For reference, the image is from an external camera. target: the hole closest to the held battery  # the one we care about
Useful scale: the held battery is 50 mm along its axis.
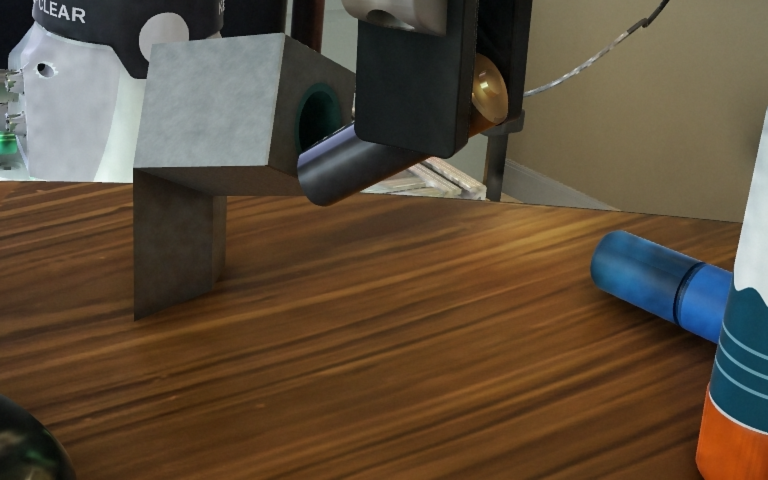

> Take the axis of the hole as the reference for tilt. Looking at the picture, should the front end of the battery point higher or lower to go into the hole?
higher
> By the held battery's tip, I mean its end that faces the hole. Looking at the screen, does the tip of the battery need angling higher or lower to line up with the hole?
Higher
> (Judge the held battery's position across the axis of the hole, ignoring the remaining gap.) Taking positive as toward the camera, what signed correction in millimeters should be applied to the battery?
-8.3 mm
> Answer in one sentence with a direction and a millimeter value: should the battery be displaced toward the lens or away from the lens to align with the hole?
It should be displaced 8.3 mm away from the lens.
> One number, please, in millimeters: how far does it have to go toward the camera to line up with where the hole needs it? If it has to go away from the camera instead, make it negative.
-8.3 mm
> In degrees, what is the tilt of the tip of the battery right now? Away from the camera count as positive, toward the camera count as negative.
+6°
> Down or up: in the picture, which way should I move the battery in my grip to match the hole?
up
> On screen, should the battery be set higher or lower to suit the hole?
higher
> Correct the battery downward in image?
No
